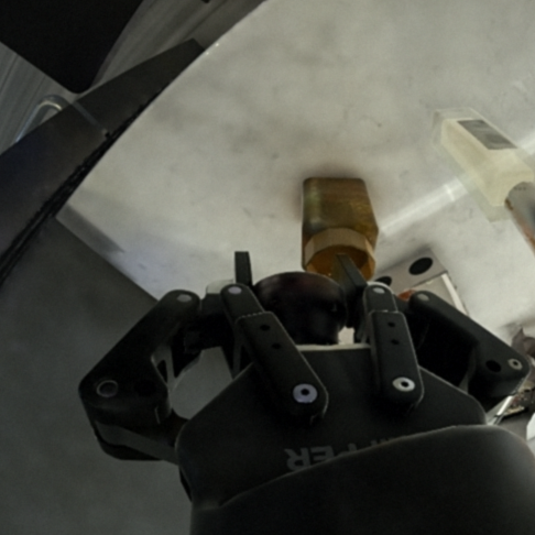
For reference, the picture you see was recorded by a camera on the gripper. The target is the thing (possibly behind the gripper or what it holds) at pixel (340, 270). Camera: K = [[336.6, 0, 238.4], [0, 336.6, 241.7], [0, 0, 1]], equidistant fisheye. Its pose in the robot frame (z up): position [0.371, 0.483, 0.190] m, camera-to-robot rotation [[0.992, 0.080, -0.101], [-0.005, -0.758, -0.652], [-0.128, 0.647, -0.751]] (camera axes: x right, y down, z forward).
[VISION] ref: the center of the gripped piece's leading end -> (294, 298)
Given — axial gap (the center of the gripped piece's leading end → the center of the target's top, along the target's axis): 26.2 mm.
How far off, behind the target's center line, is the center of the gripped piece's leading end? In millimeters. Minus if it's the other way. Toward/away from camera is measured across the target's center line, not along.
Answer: -10.1

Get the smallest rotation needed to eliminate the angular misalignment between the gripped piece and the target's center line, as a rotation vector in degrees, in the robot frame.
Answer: [-3, -4, 0]

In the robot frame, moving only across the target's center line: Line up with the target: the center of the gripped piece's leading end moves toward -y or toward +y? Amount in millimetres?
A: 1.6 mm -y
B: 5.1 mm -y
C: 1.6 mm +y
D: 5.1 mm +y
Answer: B

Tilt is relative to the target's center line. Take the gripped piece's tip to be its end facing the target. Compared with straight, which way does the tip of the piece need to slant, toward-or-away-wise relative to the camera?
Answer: Away from the camera

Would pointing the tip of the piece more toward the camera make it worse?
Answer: Yes

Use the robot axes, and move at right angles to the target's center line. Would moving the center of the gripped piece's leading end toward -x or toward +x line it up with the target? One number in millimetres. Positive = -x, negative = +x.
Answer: -25.2

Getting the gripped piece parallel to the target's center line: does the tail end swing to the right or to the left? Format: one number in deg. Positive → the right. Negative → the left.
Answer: -3

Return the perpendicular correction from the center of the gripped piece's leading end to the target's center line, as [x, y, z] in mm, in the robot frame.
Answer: [25.2, -5.1, 0.0]

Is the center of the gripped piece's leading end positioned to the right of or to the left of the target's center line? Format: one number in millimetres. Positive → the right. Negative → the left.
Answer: -23.7
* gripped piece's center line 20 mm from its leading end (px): (296, 335)
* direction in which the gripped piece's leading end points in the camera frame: [0.07, -0.69, 0.72]
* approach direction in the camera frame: [0.13, -0.65, 0.75]
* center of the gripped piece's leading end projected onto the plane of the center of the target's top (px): (295, 260)
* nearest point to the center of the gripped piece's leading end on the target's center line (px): (344, 309)
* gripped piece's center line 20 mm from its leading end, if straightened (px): (293, 334)
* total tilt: 5 deg
